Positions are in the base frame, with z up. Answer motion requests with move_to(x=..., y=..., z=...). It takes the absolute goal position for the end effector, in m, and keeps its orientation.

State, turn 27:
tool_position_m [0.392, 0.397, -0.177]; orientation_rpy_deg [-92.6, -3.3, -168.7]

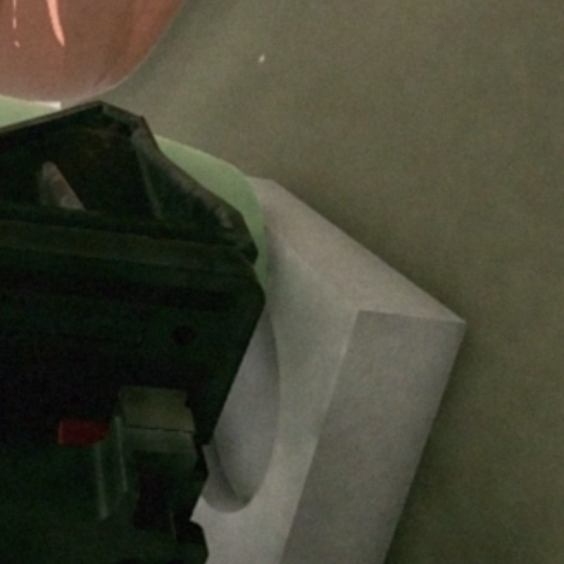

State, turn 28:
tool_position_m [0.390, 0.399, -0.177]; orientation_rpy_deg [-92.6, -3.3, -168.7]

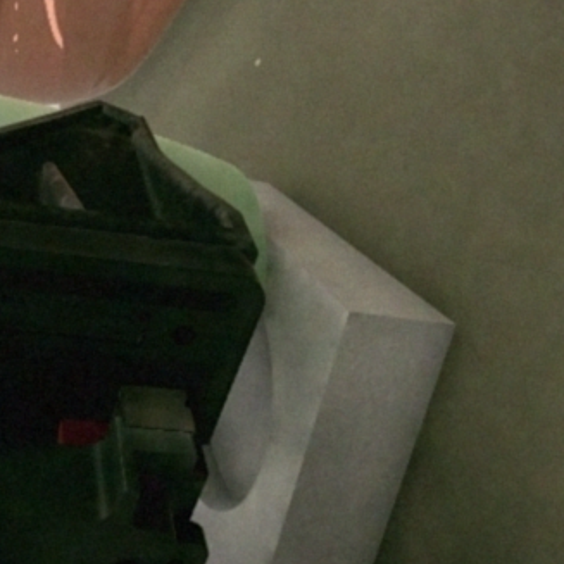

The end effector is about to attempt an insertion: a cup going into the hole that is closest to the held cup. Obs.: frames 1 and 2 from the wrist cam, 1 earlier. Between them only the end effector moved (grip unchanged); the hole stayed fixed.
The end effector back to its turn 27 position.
move_to(x=0.392, y=0.397, z=-0.177)
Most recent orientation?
[-92.6, -3.3, -168.7]
